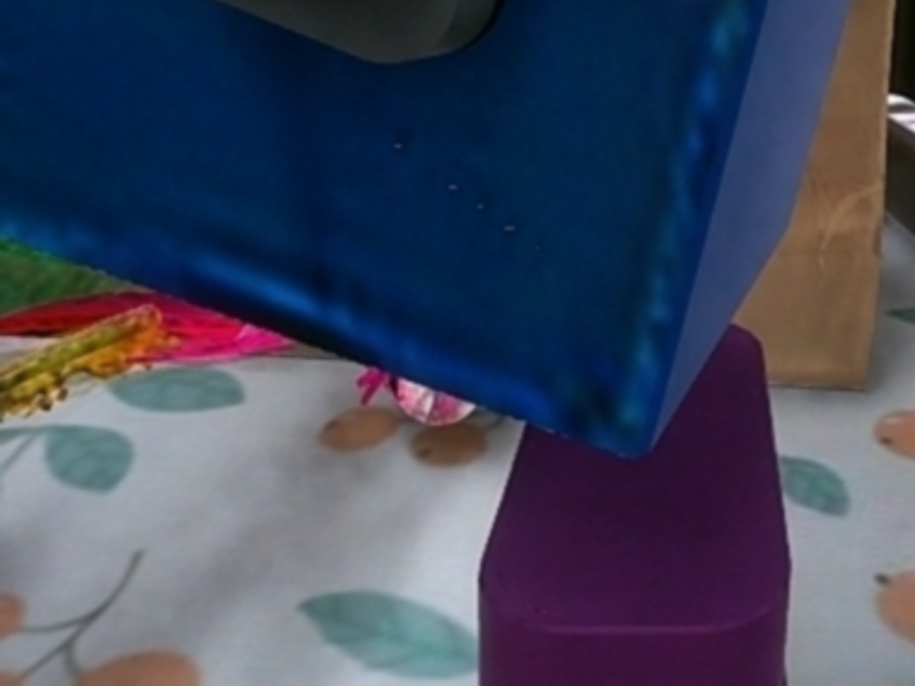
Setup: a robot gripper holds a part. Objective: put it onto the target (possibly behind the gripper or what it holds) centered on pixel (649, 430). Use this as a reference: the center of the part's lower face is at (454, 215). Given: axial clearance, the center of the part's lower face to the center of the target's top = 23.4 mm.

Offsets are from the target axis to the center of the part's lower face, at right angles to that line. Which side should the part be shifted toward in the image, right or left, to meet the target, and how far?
Right, 21 mm

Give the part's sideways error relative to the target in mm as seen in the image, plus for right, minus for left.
-21 mm

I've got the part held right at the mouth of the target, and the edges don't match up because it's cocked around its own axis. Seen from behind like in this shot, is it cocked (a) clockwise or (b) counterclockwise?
a

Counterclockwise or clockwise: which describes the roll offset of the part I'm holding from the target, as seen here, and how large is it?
Clockwise, 15°.

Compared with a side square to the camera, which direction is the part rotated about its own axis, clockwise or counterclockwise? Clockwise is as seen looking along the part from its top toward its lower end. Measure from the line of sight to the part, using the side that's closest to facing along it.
Clockwise

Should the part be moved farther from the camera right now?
No

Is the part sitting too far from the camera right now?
Yes
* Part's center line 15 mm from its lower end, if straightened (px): (453, 73)
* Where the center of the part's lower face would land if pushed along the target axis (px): (456, 419)
